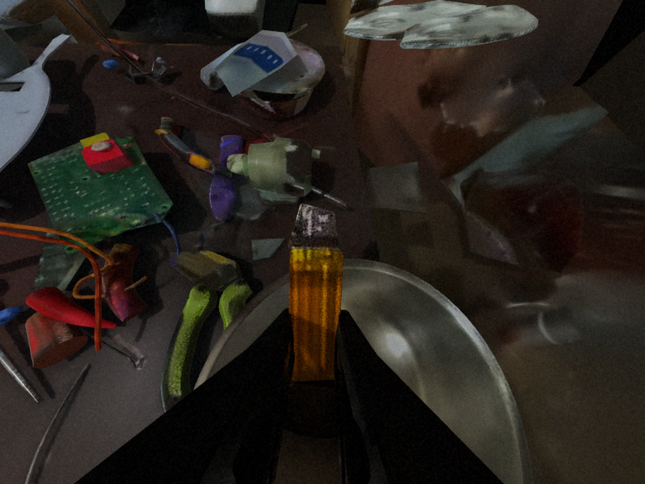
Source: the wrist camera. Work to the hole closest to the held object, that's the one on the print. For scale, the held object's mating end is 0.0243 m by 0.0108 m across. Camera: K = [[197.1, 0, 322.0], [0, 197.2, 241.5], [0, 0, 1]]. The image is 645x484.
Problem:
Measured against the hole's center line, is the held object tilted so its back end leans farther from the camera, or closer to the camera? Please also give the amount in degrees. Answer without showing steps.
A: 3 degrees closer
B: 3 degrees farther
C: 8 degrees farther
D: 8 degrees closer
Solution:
A

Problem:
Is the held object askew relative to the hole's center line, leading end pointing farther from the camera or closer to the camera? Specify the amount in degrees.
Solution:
3 degrees farther

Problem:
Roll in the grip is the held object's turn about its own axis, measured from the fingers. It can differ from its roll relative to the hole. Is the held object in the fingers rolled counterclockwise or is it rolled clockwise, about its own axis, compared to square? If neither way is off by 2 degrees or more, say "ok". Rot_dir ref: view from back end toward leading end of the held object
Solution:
counterclockwise

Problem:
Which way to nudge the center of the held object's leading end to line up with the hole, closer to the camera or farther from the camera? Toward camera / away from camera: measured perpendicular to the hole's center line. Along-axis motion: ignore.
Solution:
farther

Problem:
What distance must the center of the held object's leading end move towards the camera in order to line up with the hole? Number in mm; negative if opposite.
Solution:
-5

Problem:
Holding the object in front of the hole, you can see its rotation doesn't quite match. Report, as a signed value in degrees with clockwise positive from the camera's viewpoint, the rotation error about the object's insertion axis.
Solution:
-7 degrees

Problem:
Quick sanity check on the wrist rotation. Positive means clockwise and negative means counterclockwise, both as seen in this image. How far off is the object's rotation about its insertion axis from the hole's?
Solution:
-7°
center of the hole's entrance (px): [318, 376]
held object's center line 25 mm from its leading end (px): [314, 326]
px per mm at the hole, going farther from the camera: 1.4
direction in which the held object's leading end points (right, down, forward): [-0.08, 0.99, 0.11]
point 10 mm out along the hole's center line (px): [320, 357]
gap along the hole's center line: 5 mm
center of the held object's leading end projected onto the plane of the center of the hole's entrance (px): [310, 382]
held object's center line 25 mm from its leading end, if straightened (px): [314, 324]
